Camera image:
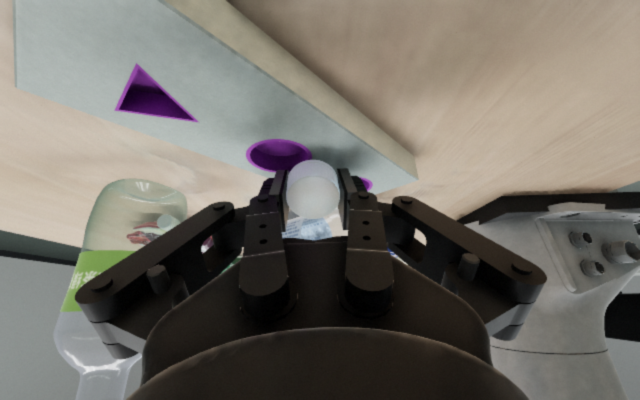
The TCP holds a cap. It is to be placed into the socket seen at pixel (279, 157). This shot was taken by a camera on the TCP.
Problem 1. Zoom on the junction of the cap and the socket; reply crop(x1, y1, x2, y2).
crop(220, 70, 400, 250)
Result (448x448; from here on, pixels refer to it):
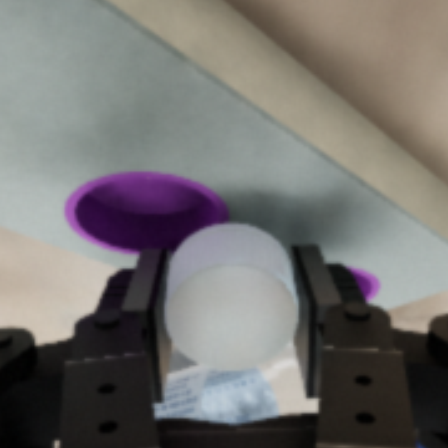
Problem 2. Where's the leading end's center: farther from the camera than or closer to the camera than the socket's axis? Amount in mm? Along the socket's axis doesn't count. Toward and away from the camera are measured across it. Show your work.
Leading end at (230, 279), socket at (148, 218)
Gap along the axis ≈ 8.8 mm
Pushed straight in, it lands at (229, 247)
Its miss has a component of 29.0 px farther from the camera
Scale that way ≈ 2.06 px/mm
Offset = 29.0 / 2.06 = 14.1 mm
Final answer: 14.1 mm farther
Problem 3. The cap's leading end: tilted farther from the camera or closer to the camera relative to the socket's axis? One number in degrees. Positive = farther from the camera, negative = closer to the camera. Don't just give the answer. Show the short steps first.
If it were straight, the cap would be seen about 65° from end-on
It's seen about 31° from end-on
Its rear end leans 65 - 31 = 34° closer to the camera, so its leading end points farther from the camera
Final answer: 34
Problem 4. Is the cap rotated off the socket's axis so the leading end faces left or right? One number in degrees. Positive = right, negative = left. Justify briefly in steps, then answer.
Leading end at (230, 279)
10 mm back along its center line: (231, 301)
If it were straight, that would be at (232, 317)
The difference has a component of 1.7 px left
At about 4.23 px/mm, that's 1.7 / 4.23 = 0.4 mm
Its rear end leans asin(0.4 / 10) = 2° that way, so its leading end points right
Final answer: 2
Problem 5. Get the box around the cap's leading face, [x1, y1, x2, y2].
[167, 222, 292, 330]
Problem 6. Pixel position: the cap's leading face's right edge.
(292, 280)
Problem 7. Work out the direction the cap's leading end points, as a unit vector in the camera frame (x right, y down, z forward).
[-0.04, -0.57, 0.82]
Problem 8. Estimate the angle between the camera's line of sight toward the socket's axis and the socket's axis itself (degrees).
60
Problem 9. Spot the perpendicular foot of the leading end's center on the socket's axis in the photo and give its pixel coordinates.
(147, 253)
